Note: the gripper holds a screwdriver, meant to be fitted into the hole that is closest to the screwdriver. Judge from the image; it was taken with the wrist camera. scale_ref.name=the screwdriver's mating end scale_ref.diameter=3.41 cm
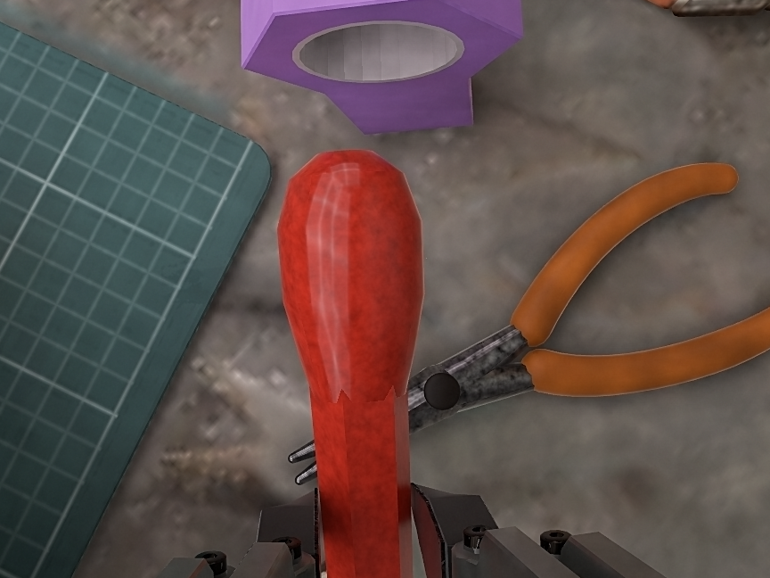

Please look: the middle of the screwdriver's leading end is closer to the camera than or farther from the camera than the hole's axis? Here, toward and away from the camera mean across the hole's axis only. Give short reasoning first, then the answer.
Leading end at (344, 153), hole at (377, 54)
Gap along the axis ≈ 25.7 mm
Pushed straight in, it lands at (341, 52)
Its miss has a component of 3.3 px closer to the camera
Scale that way ≈ 1.44 px/mm
Offset = 3.3 / 1.44 = 2.3 mm
Final answer: closer
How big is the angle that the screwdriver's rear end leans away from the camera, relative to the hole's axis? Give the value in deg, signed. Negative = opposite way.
+8
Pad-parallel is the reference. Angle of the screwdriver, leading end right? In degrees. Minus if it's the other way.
-1
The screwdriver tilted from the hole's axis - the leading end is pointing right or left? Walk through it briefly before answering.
Leading end at (344, 153)
50 mm back along its center line: (357, 361)
If it were straight, that would be at (351, 363)
The difference has a component of 5.6 px right
At about 4.25 px/mm, that's 5.6 / 4.25 = 1.3 mm
Its rear end leans asin(1.3 / 50) = 1° that way, so its leading end points left
Final answer: left
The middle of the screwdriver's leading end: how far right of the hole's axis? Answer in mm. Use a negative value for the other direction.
-9.0
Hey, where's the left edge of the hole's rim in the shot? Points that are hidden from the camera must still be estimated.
(299, 57)
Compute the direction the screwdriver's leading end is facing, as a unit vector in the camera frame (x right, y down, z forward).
[-0.06, -1.00, 0.05]
